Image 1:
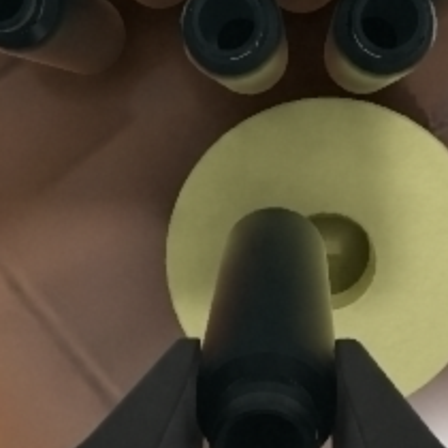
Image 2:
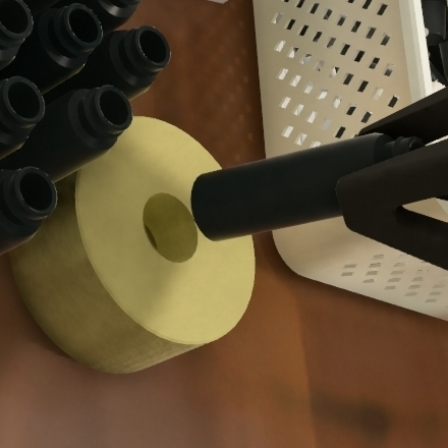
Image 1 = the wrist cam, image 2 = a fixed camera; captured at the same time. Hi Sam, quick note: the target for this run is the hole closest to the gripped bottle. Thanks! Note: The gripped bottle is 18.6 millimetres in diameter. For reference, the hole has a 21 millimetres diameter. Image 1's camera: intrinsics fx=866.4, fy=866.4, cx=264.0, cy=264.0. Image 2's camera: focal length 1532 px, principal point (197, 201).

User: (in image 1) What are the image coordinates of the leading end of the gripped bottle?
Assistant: (274, 254)
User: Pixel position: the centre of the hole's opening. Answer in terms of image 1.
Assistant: (326, 261)
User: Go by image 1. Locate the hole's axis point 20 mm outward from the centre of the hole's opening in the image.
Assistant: (329, 277)
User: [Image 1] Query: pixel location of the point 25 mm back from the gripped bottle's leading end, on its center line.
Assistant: (271, 311)
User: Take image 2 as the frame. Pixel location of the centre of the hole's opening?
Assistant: (170, 227)
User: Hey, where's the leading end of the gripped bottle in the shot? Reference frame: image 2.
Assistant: (209, 207)
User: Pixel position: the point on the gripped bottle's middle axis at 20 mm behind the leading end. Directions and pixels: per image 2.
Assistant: (271, 194)
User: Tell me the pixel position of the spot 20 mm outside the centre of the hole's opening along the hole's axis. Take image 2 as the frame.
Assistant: (219, 204)
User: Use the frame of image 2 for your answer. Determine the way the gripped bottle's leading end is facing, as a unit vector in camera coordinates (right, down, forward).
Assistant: [-0.81, 0.18, 0.56]
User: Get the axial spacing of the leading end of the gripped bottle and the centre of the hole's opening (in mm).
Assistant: 25.9
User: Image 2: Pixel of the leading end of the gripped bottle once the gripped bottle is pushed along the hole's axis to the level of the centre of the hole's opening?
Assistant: (145, 238)
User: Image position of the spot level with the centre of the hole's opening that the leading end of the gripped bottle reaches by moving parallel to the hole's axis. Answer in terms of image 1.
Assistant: (278, 237)
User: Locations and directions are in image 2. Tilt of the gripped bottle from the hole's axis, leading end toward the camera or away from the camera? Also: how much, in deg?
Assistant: 6° toward
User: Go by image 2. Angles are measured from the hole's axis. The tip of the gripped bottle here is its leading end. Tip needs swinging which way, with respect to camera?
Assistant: Away from the camera.
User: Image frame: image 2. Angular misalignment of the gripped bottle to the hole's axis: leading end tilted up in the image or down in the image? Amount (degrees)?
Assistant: 11° up
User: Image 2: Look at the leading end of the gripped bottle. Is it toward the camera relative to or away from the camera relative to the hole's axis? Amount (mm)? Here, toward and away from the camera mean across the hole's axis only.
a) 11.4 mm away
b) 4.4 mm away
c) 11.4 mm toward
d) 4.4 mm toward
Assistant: c
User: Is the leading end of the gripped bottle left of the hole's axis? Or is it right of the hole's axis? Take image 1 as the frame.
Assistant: Left
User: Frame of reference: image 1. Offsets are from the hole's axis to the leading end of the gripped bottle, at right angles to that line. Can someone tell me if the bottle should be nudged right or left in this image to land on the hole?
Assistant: It should be nudged right.
